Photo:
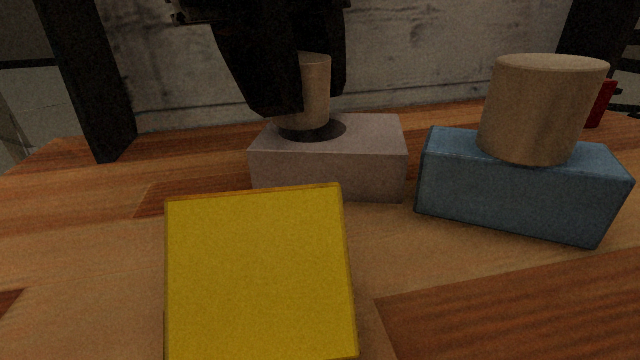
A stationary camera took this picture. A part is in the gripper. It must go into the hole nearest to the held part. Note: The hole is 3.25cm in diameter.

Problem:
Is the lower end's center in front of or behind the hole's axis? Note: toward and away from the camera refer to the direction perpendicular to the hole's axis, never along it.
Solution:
Behind
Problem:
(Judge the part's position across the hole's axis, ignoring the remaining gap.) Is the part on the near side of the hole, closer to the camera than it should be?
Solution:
No
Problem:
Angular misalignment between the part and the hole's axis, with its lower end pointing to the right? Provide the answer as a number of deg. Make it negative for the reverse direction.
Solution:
-3.3
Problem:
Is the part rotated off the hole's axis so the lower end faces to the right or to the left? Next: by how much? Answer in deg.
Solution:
3.3° left
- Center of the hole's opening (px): (312, 128)
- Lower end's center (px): (300, 119)
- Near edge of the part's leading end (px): (300, 131)
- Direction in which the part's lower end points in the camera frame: [-0.02, 0.84, 0.55]
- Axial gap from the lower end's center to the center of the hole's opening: 2 mm
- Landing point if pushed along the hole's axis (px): (300, 123)
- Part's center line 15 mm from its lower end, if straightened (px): (297, 88)
